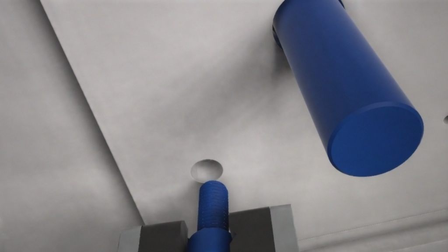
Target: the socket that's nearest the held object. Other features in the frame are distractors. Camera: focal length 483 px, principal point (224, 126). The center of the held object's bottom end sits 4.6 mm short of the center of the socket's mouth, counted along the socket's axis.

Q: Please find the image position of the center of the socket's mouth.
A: (206, 171)
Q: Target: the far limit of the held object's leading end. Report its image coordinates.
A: (214, 202)
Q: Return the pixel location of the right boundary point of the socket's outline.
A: (222, 169)
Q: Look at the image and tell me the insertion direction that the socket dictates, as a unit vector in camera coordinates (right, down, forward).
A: [-0.11, -0.62, 0.78]
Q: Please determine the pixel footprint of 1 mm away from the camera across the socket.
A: 2.6
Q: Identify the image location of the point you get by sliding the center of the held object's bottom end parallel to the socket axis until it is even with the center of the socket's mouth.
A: (212, 179)
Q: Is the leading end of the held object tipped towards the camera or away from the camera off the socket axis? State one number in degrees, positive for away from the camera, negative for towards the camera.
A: 7
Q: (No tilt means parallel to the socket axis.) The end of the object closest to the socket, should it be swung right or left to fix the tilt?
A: It should be swung left.
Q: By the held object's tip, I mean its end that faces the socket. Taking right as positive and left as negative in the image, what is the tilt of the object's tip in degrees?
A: 5°
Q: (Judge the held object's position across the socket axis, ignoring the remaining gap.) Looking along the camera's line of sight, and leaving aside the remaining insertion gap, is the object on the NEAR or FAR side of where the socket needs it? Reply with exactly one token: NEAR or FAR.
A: FAR
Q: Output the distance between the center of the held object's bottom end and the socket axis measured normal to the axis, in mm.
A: 3.6 mm
